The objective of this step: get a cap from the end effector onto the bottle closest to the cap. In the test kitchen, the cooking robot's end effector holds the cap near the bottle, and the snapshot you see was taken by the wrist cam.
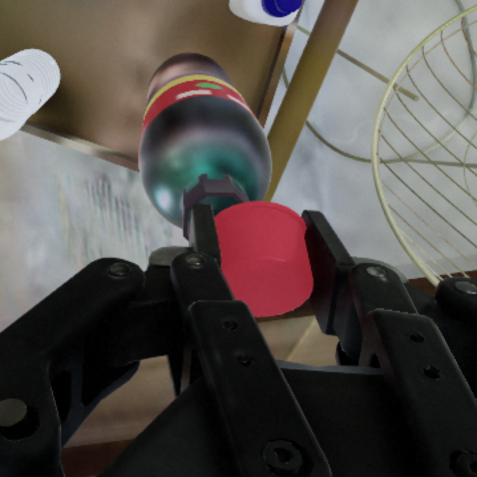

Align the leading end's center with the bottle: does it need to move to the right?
no
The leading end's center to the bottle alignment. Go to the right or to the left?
left
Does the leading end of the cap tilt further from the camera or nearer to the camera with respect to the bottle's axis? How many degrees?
nearer, 20 degrees
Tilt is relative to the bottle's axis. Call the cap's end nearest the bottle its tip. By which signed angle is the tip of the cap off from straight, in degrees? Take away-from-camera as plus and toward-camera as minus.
-20°
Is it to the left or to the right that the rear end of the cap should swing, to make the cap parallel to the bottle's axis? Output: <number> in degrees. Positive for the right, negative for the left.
10
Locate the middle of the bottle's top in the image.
x=217, y=224
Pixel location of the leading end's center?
x=255, y=235
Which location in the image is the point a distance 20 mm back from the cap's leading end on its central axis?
x=261, y=288
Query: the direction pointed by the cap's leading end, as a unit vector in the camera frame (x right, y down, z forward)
[0.05, -0.63, 0.78]
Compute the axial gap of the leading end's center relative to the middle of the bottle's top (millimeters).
11.9 mm
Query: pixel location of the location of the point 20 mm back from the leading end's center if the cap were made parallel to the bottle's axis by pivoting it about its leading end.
x=268, y=268
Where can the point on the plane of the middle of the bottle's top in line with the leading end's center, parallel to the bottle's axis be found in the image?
x=249, y=218
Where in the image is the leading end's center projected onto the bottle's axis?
x=221, y=241
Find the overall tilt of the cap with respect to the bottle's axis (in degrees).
22 degrees
